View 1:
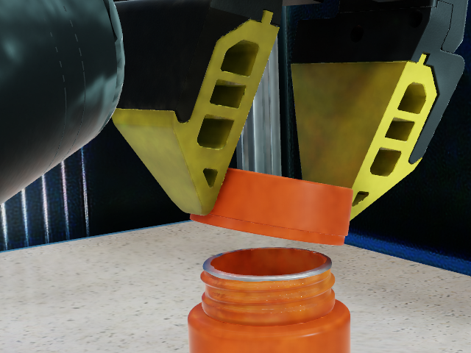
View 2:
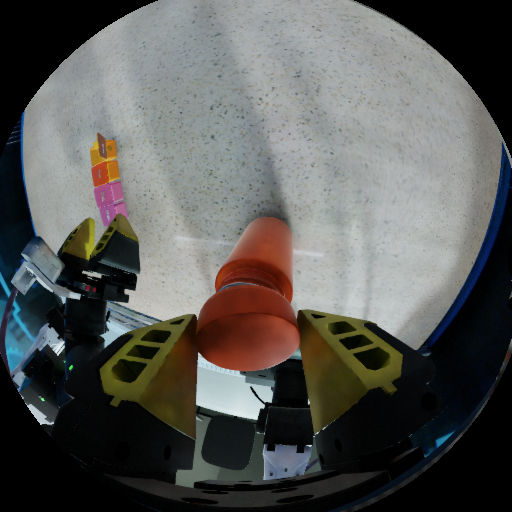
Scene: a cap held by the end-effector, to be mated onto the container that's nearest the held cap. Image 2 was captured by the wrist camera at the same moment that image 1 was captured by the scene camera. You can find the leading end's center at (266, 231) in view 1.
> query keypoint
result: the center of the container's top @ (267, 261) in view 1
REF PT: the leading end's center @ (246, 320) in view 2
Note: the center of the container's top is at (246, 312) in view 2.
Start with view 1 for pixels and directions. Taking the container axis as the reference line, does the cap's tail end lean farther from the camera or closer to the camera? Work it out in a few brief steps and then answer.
If it were straight, the cap would be seen about 78° from end-on
It's seen about 87° from end-on
Its tail end leans 87 - 78 = 9° farther from the camera, so its leading end points closer to the camera
Answer: farther

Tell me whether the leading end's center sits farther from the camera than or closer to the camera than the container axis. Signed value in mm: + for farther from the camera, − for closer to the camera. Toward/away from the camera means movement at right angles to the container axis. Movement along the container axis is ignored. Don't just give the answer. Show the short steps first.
View 1: leading end at (266, 231), container at (267, 261)
View 2: leading end at (246, 320), container at (246, 312)
Let g be the gap along the axis, d the offset away from view 1's camera, and s the offset to the right in view 1
s ≈ 0.0 mm
In view 1 it looks 9.3 mm out along the axis: 0.97 g + 0.24 d = 9.3
In view 2 it looks 4.7 mm out along the axis: 0.73 g - 0.61 d + 0.29 s = 4.7
Solving: g = 8.9 mm, d = 2.9 mm
Answer: 2.9

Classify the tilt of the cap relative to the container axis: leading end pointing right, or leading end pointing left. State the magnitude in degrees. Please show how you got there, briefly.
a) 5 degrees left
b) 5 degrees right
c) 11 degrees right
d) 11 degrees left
Leading end at (266, 231)
10 mm back along its center line: (271, 201)
If it were straight, that would be at (265, 201)
The difference has a component of 6.1 px right
At about 3.14 px/mm, that's 6.1 / 3.14 = 1.9 mm
Its tail end leans asin(1.9 / 10) = 11° that way, so its leading end points left
Answer: d
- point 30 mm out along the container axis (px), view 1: (264, 168)
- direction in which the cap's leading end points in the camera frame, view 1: [-0.17, 0.99, 0.00]
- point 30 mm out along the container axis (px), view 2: (233, 354)
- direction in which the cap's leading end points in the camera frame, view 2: [-0.08, -0.48, 0.88]
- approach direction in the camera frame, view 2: [0.18, -0.47, 0.86]
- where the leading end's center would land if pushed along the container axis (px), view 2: (250, 309)
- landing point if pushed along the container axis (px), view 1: (267, 258)

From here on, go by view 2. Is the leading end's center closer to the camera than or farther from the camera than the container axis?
closer
